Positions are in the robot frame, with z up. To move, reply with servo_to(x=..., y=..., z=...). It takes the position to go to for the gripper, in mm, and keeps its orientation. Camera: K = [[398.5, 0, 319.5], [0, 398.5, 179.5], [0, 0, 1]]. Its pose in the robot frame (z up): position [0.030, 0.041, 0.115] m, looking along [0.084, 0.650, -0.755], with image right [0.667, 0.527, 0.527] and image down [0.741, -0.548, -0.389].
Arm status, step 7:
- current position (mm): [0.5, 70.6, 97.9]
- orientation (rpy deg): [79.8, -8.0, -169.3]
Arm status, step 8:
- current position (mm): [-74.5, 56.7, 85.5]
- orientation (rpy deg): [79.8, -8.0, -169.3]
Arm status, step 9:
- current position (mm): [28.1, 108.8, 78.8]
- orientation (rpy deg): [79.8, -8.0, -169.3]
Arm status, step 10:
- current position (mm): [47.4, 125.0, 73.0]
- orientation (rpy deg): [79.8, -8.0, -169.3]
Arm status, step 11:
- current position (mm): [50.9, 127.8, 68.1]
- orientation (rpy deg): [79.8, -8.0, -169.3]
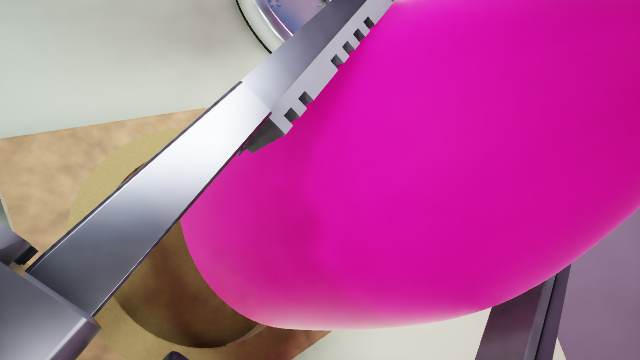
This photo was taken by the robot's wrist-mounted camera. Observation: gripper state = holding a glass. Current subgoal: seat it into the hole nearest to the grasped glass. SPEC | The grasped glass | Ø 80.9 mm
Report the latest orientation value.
[79.8, -8.0, -169.3]
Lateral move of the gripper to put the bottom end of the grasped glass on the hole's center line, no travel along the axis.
servo_to(x=41.0, y=115.6, z=68.1)
